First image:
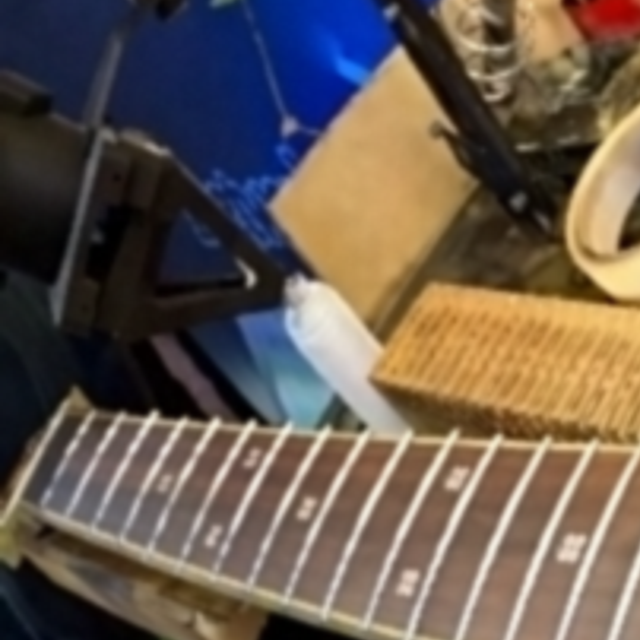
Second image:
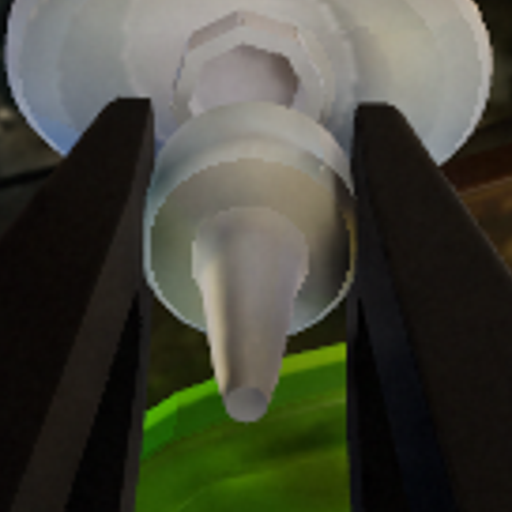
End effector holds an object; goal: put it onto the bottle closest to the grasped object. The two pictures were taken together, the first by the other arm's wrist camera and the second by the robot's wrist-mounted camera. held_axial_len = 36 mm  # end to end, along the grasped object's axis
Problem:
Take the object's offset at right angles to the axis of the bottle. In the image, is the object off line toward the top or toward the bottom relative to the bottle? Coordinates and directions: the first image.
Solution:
Toward the bottom
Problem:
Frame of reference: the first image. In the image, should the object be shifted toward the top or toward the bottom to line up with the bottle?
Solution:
Toward the top
